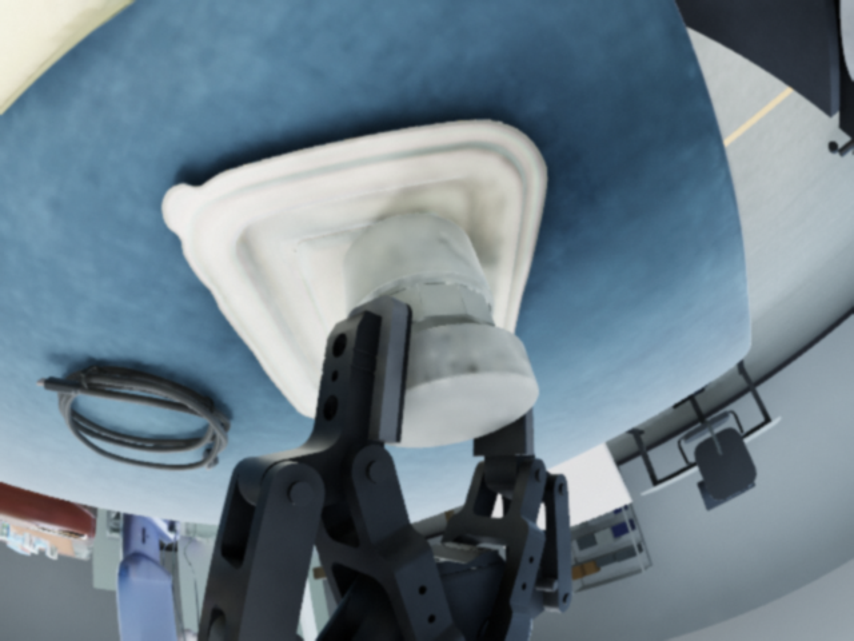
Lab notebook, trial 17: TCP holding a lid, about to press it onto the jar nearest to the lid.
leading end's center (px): (442, 372)
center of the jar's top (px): (431, 359)
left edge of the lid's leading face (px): (361, 390)
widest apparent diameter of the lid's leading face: 169 px
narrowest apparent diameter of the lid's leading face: 79 px
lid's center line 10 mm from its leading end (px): (449, 400)
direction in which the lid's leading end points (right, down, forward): [-0.18, -0.80, 0.57]
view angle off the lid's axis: 63.0 degrees
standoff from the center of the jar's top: 5.2 mm
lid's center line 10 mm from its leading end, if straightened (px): (450, 400)
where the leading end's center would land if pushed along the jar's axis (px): (439, 358)
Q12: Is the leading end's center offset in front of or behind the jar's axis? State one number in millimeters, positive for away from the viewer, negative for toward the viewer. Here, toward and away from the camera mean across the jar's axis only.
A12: 0.4
